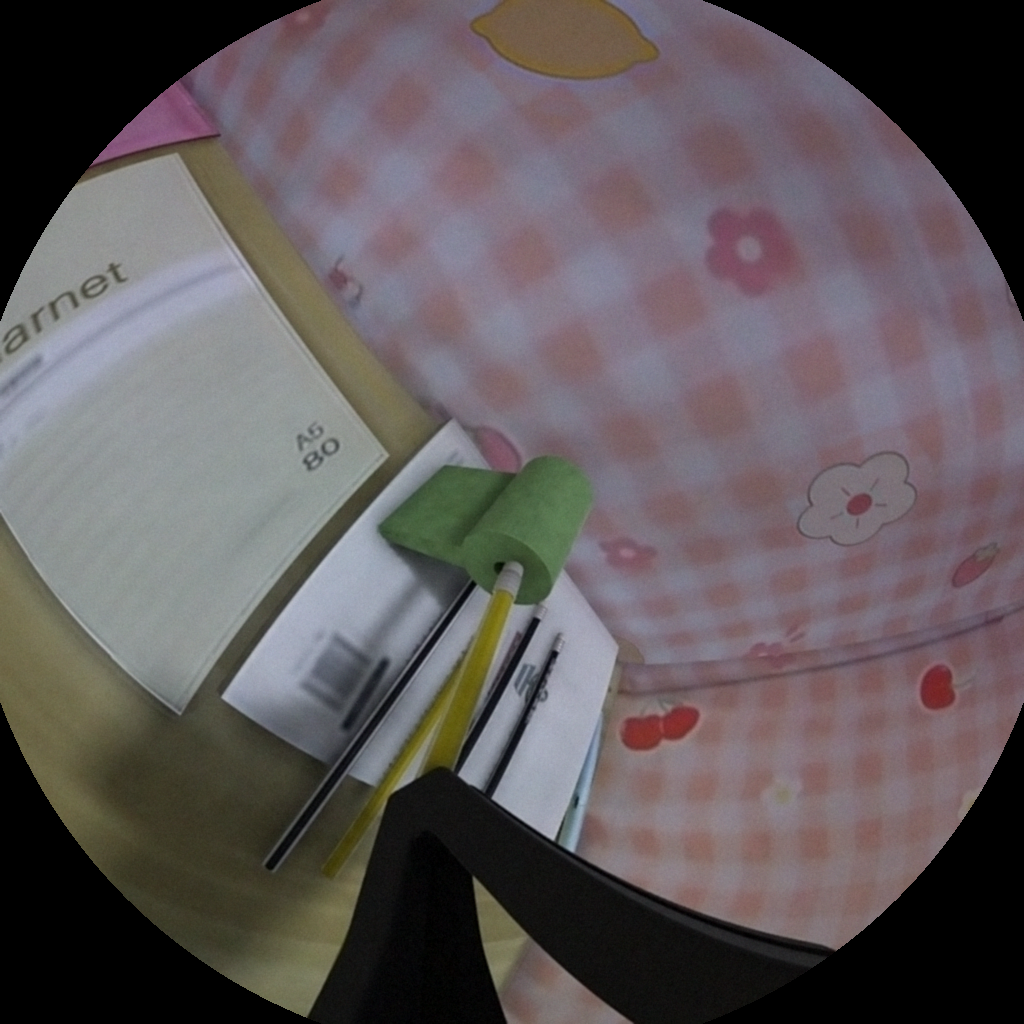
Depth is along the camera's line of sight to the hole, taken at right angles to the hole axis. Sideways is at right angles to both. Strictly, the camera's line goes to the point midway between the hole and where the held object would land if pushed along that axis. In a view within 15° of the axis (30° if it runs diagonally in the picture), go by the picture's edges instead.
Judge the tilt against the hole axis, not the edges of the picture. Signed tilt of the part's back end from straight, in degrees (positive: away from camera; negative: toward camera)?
-11°

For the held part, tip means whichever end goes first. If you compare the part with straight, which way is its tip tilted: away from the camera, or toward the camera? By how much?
Away from the camera, 11 degrees

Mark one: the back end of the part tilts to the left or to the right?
right

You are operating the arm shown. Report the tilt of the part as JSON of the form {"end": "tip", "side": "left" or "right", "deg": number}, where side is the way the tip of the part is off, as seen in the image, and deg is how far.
{"end": "tip", "side": "left", "deg": 7}

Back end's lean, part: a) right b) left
a

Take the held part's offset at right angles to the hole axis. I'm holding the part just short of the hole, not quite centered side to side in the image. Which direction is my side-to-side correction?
Leftward.

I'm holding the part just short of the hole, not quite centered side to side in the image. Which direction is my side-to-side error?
Rightward.

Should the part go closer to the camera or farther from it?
Farther

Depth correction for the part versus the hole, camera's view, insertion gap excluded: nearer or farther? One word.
farther

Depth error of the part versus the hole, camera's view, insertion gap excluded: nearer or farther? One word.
nearer
